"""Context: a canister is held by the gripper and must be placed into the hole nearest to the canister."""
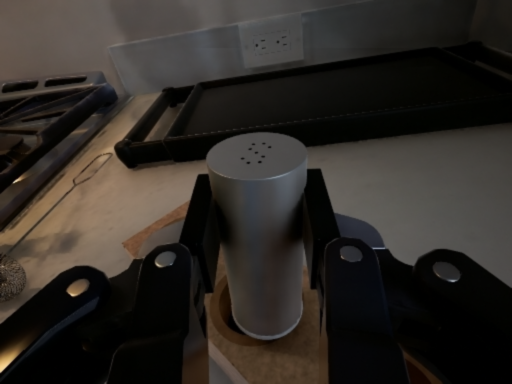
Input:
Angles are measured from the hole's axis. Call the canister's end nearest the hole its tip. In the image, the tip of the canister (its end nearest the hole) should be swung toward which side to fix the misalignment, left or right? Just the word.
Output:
right

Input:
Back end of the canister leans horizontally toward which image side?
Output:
Right

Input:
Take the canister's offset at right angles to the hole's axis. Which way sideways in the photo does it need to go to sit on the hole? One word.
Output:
left

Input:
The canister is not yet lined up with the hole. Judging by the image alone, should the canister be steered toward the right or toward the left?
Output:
Toward the left

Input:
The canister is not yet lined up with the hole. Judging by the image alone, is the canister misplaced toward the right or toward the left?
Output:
Toward the right

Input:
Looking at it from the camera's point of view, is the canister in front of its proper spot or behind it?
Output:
front
